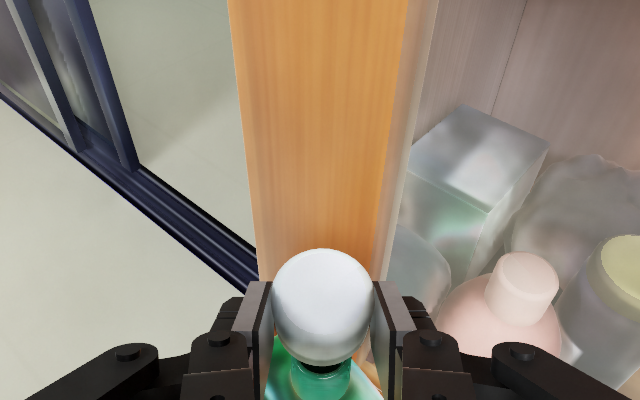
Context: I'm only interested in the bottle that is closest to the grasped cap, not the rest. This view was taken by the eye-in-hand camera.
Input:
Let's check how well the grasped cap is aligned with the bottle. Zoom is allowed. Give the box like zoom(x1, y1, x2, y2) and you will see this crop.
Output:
zoom(180, 180, 400, 400)
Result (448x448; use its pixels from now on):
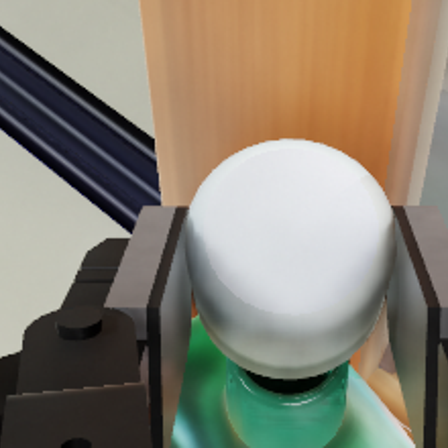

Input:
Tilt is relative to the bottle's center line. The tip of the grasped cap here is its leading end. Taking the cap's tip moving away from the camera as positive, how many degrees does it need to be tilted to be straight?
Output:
-13.0°

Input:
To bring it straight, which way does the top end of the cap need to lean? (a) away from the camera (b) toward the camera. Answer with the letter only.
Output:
a
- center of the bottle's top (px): (288, 346)
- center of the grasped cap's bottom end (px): (288, 281)
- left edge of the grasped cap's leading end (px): (193, 277)
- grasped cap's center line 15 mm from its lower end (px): (290, 249)
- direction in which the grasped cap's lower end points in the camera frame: [-0.01, 0.52, 0.85]
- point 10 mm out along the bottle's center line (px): (289, 317)
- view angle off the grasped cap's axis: 18.3°
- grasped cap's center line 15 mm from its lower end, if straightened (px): (290, 229)
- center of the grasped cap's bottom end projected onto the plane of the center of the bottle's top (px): (286, 345)
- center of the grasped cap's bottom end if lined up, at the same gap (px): (290, 282)
